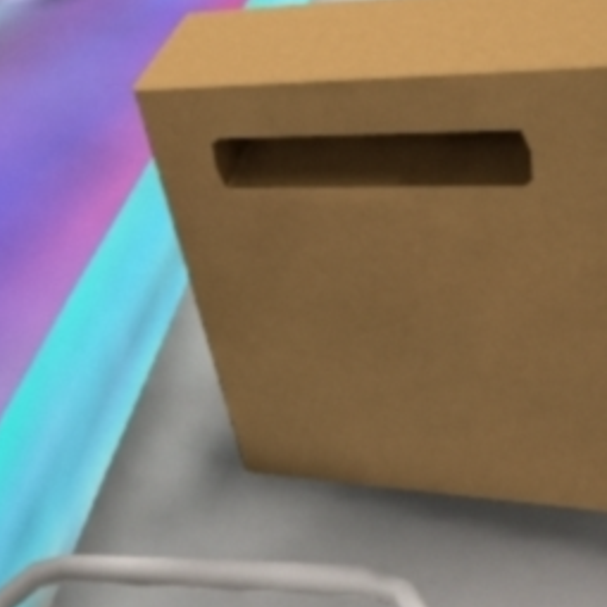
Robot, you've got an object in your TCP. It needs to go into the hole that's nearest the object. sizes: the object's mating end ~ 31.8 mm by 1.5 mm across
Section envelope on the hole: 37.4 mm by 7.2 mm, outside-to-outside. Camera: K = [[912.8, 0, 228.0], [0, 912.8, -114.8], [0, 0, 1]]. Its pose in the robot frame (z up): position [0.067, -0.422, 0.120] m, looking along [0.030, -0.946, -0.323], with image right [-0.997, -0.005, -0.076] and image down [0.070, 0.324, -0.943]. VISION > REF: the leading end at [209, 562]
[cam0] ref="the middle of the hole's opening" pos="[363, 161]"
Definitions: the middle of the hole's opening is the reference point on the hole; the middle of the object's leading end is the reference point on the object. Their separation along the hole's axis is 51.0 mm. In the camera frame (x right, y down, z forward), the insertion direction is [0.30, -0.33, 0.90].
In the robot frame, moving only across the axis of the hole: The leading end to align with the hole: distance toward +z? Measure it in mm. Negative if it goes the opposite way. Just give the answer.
-5.5

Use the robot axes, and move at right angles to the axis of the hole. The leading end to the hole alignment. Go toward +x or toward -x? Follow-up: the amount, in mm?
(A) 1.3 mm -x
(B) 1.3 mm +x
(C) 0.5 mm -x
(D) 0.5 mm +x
A

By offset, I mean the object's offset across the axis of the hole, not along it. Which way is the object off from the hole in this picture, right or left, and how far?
Left, 2.7 mm

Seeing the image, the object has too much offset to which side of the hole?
The left

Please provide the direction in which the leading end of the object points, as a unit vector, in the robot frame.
[-0.32, -0.95, -0.03]

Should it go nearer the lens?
No

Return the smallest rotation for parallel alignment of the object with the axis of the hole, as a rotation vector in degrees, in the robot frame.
[-2, 1, 2]

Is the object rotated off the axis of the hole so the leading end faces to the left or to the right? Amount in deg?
2° right

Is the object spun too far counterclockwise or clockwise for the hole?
Counterclockwise

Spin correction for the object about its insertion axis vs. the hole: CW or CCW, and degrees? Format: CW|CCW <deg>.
CW 9

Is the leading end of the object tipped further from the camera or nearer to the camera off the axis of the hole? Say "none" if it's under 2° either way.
none
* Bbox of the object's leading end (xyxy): [36, 547, 419, 580]
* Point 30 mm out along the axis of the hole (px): [306, 369]
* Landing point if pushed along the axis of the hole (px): [350, 119]
